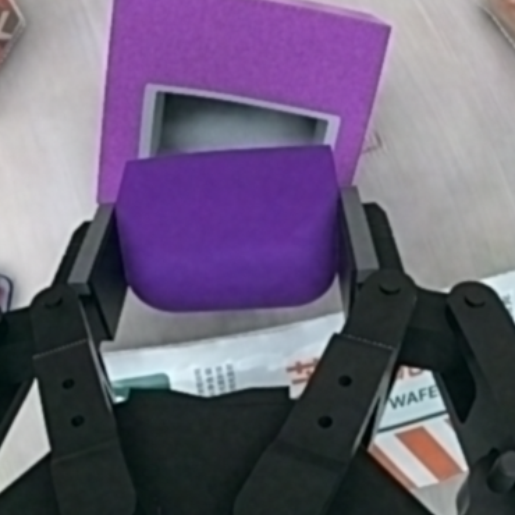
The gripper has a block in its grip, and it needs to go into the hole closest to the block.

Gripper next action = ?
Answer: Tilt the block's back end 4.2° left and 20.2° towards the camera, pivoting on its leading end. Twist it 15.3° clockwise, as seen from its back end. Then push it straight in.
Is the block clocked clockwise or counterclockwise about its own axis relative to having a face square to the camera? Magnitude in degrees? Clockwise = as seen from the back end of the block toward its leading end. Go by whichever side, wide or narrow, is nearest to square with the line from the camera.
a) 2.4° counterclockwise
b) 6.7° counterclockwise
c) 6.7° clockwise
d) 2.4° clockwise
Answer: b
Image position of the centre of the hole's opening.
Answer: [236, 145]
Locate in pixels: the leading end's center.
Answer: [232, 185]
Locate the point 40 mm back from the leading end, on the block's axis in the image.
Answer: [229, 292]
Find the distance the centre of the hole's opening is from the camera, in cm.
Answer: 20.3 cm
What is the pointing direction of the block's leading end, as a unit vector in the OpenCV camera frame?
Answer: [0.07, -0.71, 0.70]
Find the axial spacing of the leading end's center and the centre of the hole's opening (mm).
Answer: 36.8 mm
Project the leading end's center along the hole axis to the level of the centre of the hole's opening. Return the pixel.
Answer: [236, 144]
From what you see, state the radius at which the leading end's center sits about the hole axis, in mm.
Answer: 0.6 mm
